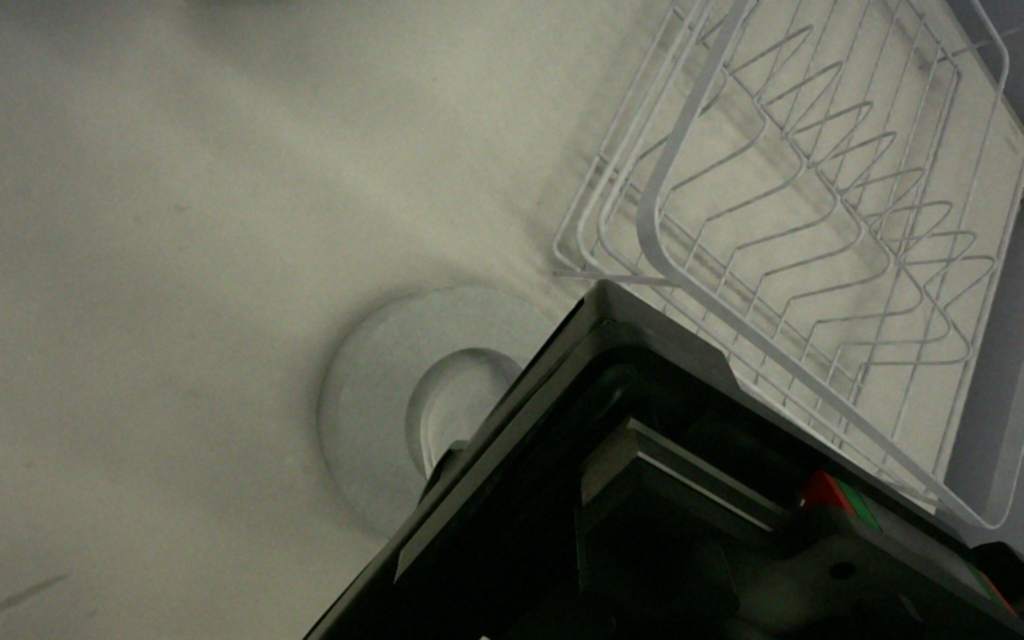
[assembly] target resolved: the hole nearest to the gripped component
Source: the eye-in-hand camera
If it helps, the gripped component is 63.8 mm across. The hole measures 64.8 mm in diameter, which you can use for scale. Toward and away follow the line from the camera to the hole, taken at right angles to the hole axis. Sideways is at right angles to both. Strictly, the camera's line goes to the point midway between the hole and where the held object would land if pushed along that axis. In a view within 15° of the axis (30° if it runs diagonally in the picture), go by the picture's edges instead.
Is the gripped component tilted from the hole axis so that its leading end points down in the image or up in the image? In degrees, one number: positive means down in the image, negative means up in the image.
-22

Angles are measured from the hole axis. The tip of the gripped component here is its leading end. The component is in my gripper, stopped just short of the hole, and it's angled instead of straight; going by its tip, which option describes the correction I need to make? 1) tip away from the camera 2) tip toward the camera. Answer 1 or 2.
2

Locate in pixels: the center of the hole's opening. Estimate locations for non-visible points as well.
(475,421)

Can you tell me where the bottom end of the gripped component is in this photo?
(500,430)

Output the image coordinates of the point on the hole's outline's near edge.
(409,398)

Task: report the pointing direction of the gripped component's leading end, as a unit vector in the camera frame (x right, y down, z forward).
[-0.12, -0.25, 0.96]

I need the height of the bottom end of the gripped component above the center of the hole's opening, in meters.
0.0245 m

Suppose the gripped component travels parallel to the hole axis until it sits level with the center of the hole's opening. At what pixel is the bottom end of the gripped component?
(474,421)

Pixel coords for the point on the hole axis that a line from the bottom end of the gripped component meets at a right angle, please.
(501,429)
